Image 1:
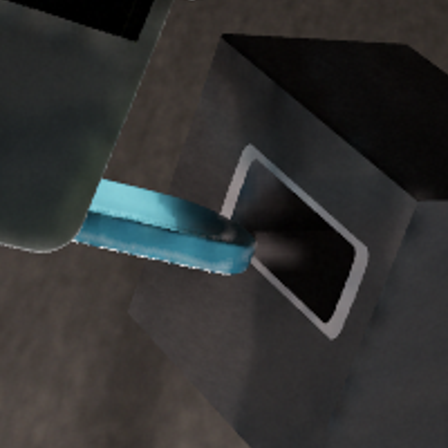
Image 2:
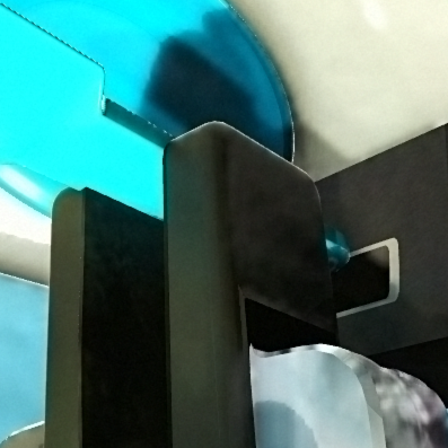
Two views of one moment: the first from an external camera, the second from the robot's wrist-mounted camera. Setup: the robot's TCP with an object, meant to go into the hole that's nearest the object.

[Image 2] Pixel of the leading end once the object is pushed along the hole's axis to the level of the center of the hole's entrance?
(347, 276)
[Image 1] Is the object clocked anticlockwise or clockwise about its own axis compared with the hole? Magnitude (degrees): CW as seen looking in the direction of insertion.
Anticlockwise, 7 deg
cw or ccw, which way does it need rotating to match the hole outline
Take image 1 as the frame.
cw
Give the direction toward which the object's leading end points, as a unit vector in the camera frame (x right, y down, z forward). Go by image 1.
[0.85, 0.19, 0.50]
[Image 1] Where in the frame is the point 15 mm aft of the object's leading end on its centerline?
(116, 215)
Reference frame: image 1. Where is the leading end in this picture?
(244, 245)
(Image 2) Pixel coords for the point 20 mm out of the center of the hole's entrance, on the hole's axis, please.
(250, 238)
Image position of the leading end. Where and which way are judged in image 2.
(328, 266)
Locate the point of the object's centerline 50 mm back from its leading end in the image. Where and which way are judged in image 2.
(86, 144)
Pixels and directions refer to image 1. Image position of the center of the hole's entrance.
(289, 239)
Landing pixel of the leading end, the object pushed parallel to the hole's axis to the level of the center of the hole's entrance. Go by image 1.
(279, 244)
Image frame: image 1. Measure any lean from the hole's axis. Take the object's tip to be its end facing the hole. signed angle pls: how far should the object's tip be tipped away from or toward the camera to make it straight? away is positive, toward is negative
+4°
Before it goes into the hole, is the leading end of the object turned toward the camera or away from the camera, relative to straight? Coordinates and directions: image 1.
toward
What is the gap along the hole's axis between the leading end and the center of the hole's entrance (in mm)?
4.5 mm
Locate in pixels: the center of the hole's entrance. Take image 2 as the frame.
(342, 285)
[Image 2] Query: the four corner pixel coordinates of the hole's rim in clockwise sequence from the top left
(300, 274), (389, 243), (390, 297), (297, 324)
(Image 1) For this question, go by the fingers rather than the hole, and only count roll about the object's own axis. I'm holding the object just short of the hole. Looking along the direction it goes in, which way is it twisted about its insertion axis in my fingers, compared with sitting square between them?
Counterclockwise
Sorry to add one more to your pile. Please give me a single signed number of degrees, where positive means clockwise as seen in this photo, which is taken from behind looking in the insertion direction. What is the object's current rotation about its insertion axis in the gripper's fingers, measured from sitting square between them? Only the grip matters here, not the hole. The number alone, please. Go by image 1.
-2
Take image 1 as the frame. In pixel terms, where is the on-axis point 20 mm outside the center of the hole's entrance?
(125, 243)
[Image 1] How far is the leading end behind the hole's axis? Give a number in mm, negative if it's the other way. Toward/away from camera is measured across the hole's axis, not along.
1.6
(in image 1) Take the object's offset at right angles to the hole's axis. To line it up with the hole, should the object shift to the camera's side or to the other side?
the camera's side
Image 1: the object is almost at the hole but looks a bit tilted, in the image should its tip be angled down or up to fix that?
its tip should be angled up.
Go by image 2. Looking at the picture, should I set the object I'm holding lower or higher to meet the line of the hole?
lower
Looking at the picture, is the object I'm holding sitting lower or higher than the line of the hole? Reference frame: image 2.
higher
